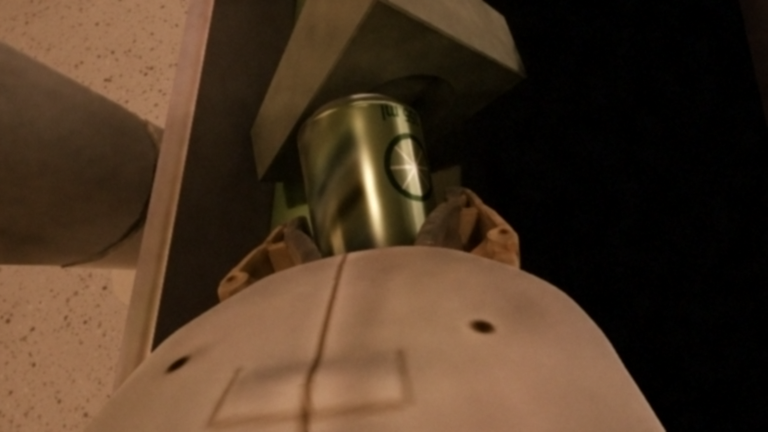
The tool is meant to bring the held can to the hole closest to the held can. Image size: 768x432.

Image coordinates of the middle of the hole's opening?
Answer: [399, 115]

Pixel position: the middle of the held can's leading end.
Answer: [356, 117]

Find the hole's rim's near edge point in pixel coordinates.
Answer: [394, 78]

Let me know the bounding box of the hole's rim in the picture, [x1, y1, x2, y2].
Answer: [343, 74, 454, 144]

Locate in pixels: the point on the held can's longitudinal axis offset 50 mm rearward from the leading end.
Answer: [373, 207]

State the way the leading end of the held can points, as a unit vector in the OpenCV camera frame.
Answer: [-0.18, -0.98, 0.08]

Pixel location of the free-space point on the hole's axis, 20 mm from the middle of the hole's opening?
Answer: [407, 145]

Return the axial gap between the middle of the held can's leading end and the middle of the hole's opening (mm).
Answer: 5 mm

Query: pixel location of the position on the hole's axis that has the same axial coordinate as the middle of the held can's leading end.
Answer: [401, 122]

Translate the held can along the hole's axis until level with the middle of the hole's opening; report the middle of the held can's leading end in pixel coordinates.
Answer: [354, 109]

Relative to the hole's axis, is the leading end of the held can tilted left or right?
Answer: right

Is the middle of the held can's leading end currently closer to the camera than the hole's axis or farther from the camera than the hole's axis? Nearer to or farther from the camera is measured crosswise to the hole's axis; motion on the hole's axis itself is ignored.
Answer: closer

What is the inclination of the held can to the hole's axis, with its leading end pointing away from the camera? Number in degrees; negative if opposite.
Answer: -6.7

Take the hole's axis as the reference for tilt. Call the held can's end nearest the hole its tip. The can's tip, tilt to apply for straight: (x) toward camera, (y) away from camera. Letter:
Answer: y
